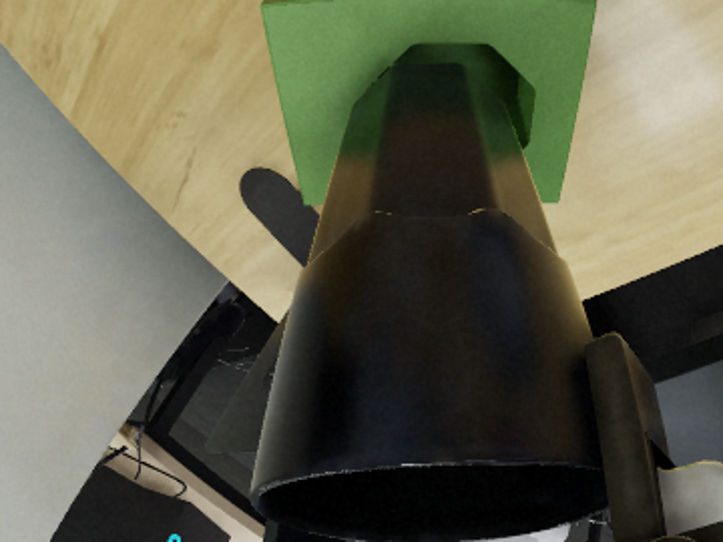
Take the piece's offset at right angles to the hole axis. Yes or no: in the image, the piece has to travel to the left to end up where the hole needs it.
No

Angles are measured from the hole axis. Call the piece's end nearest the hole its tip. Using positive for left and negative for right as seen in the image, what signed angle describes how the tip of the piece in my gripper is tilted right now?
2°

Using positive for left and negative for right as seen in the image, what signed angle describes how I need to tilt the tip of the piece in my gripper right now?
-2°

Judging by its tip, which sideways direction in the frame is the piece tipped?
Left
